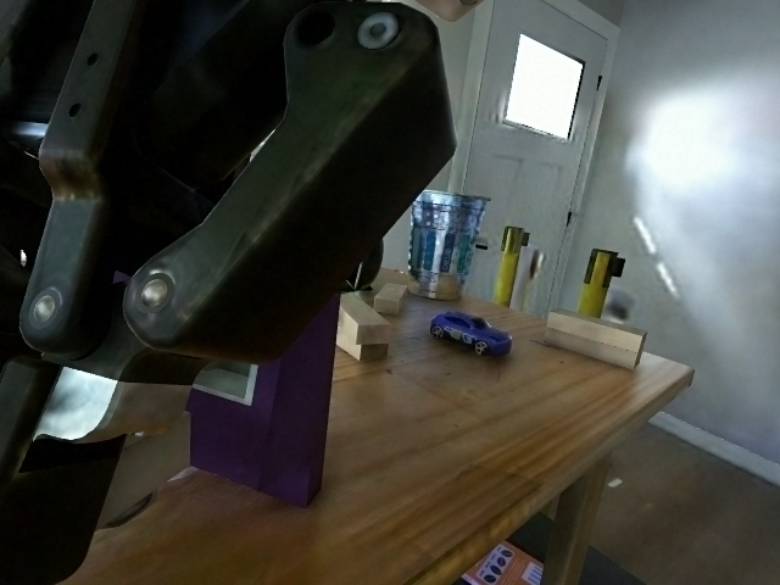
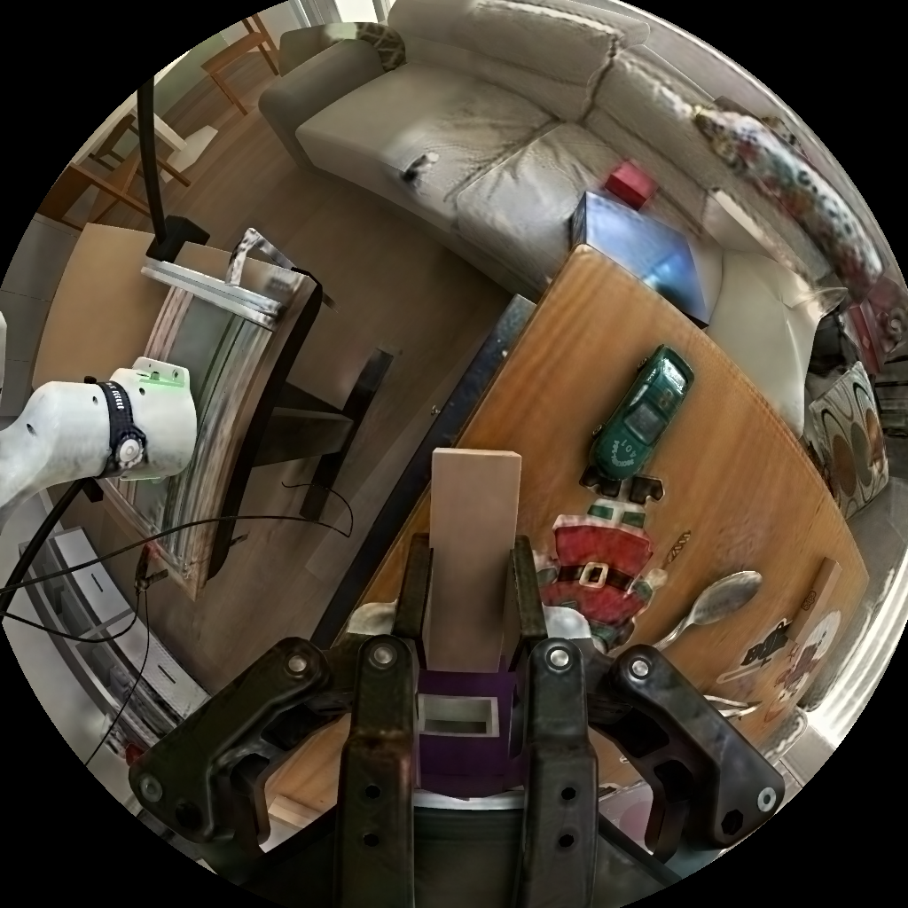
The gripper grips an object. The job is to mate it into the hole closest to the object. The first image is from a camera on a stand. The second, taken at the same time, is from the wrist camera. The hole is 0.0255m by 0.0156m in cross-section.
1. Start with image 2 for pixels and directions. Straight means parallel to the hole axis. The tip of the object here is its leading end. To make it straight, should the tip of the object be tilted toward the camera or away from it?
The tip should be tilted 11° away from the camera.
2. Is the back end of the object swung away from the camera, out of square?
Yes
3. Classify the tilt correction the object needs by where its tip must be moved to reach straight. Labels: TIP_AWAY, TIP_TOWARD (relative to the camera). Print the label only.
TIP_AWAY
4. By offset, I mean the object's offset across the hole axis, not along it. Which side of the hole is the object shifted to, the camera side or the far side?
The far side, 15 mm.
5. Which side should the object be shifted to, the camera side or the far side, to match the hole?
The camera side, 15 mm.
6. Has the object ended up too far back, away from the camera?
Yes
